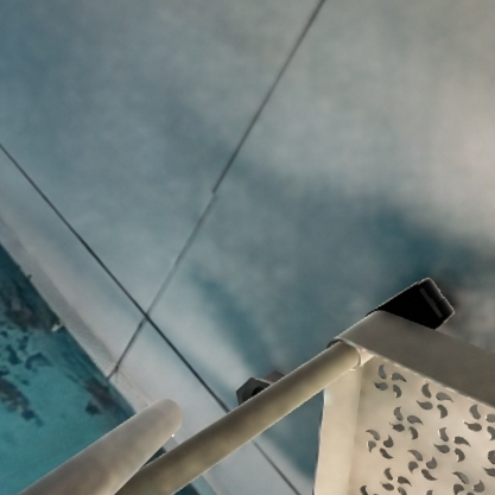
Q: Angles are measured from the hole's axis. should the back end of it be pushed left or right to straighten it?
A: left

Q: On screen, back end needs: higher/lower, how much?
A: Higher, 8°

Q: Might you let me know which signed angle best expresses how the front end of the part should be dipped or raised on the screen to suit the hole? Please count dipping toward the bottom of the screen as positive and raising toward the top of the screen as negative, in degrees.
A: +8°

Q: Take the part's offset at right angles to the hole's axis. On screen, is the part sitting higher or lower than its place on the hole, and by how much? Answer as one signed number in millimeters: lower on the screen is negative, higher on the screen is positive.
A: -6.4 mm

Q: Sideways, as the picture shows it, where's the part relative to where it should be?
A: Too far left

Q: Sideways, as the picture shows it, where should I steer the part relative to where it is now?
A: Further right
